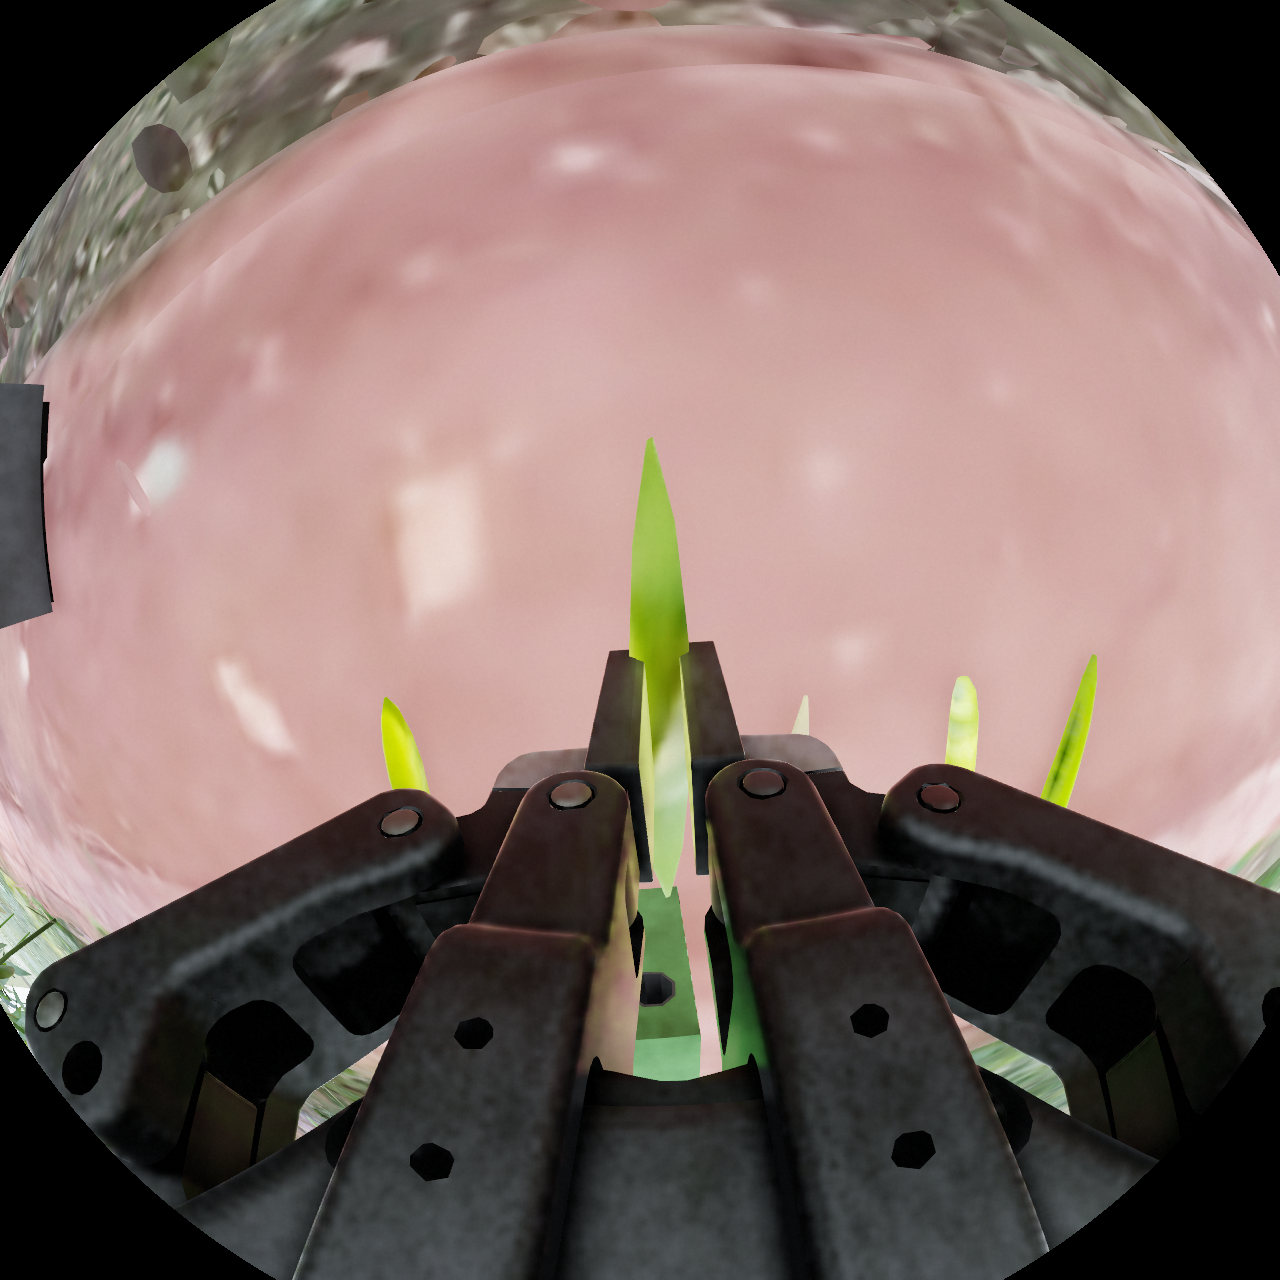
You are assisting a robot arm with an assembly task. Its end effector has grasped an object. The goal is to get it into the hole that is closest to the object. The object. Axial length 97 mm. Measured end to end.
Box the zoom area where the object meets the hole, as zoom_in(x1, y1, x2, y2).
zoom_in(460, 800, 830, 1170)
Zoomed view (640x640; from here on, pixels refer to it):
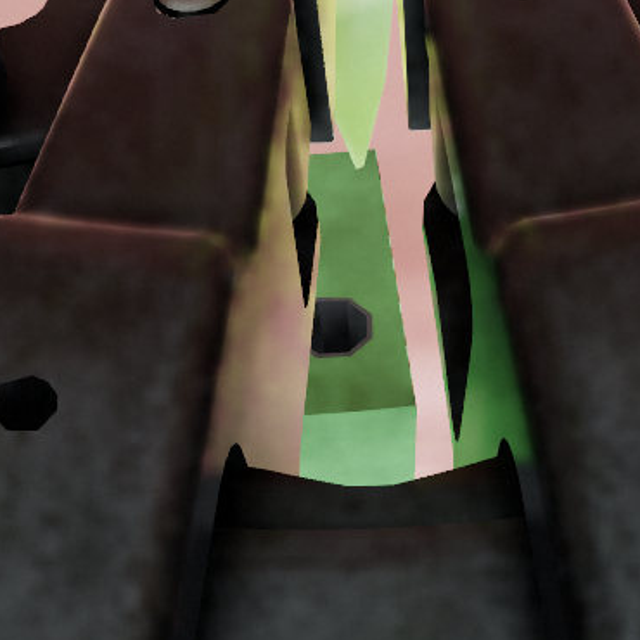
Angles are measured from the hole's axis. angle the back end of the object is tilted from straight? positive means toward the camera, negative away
+2°
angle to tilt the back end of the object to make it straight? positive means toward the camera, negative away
-2°
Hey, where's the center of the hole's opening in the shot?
[331, 326]
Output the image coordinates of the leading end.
[358, 167]
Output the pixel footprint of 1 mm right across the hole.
6.4
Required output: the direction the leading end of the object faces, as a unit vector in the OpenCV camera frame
[0.05, 0.96, 0.28]
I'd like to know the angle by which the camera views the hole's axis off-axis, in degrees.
36
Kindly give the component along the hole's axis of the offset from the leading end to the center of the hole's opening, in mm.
35.5
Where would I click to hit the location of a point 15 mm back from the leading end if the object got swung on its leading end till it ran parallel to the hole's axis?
[354, 82]
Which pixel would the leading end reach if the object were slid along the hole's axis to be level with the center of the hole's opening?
[366, 319]
